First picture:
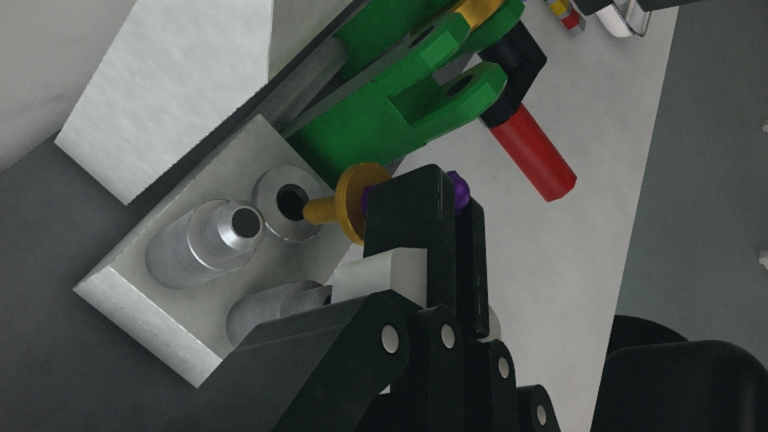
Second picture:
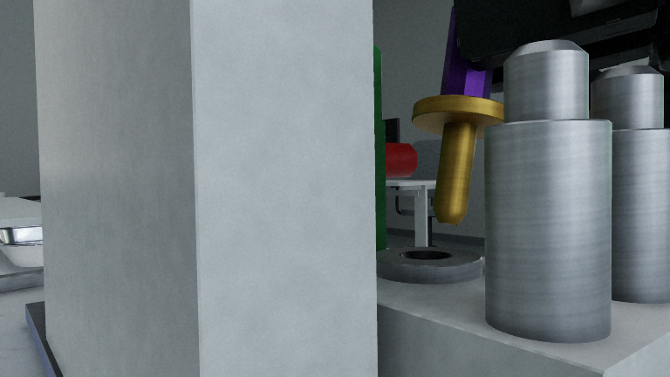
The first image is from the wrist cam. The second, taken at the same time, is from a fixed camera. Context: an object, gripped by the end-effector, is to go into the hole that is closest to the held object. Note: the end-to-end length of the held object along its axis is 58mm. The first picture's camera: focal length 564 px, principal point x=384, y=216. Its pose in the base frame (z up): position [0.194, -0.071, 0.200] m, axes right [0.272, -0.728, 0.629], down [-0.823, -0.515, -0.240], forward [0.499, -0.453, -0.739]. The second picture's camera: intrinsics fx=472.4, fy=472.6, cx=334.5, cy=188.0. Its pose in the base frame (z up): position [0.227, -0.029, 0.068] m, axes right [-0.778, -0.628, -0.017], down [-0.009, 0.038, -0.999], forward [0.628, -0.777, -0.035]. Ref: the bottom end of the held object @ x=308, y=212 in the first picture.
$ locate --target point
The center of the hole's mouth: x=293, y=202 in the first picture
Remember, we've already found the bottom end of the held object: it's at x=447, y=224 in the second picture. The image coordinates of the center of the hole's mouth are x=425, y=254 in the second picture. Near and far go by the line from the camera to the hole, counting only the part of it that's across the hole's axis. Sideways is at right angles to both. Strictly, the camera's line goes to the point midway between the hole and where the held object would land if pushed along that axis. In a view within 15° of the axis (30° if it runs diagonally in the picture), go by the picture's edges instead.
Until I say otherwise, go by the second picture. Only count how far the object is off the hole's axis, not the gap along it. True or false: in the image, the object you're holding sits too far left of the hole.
False

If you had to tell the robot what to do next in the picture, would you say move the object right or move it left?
I'd say move it left.

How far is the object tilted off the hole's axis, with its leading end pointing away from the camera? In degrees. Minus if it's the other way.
-9.8

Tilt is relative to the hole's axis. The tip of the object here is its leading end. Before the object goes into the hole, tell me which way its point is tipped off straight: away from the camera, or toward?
Toward

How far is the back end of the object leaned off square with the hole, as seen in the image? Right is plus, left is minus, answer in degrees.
7.9°

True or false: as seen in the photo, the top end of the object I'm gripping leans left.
False
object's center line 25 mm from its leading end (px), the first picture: x=366, y=204
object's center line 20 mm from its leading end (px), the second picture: x=458, y=142
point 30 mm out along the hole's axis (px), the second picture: x=424, y=129
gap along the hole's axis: 7 mm
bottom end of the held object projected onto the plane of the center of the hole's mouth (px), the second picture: x=448, y=254
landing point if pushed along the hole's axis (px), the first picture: x=296, y=218

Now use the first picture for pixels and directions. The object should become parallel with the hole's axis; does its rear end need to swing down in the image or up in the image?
up

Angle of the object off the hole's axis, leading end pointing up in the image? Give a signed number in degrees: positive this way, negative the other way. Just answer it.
11.6

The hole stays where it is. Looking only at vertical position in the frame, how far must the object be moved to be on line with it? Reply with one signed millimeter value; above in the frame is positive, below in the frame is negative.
+5 mm
